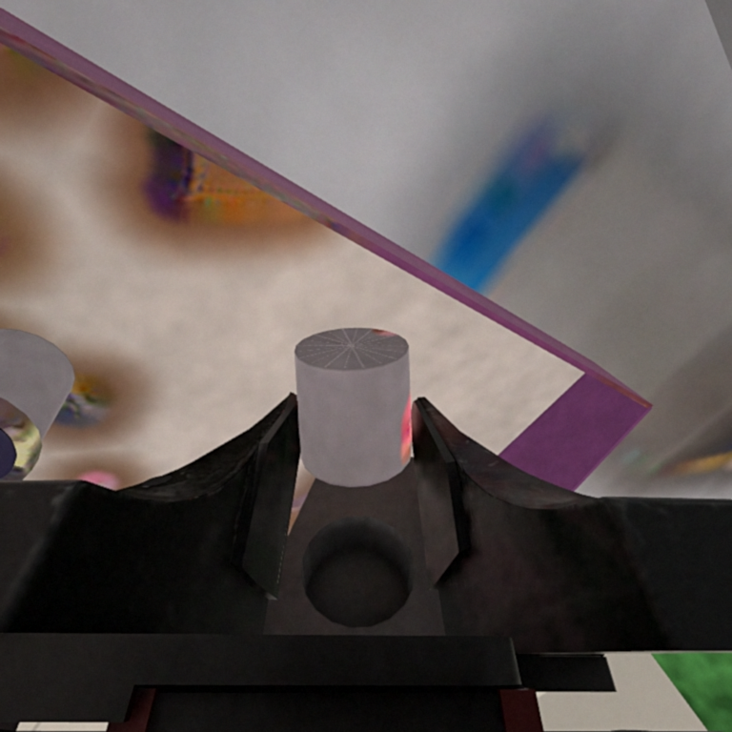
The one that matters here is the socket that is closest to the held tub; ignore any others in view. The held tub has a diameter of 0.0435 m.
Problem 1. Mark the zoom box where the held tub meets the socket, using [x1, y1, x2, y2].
[170, 290, 570, 690]
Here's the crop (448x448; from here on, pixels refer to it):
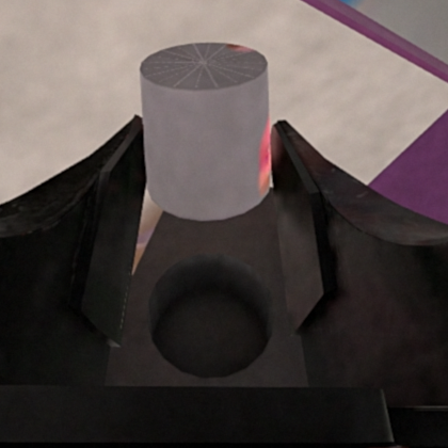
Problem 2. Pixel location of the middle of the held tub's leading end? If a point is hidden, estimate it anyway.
(209, 177)
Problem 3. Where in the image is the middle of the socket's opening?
(211, 307)
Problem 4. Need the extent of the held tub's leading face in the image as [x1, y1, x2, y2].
[146, 144, 270, 220]
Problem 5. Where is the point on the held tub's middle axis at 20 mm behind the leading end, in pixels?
(206, 128)
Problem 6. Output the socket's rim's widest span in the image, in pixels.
128
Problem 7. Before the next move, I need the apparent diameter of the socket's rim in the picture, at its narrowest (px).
124
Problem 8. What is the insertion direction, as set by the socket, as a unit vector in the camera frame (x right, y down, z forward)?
[-0.03, 0.84, 0.54]
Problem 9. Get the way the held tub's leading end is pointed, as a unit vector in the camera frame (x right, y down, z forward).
[0.03, 0.91, 0.41]
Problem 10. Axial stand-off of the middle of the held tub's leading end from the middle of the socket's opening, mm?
54.2 mm
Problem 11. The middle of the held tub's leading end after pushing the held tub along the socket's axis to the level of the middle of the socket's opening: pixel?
(207, 270)
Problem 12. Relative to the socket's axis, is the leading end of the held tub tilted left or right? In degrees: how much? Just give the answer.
3° right
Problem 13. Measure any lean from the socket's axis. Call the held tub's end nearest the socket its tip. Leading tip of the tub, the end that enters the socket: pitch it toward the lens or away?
Away
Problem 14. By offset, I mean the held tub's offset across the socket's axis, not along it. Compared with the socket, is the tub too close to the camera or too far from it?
Too far
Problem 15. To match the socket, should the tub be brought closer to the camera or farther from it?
Closer
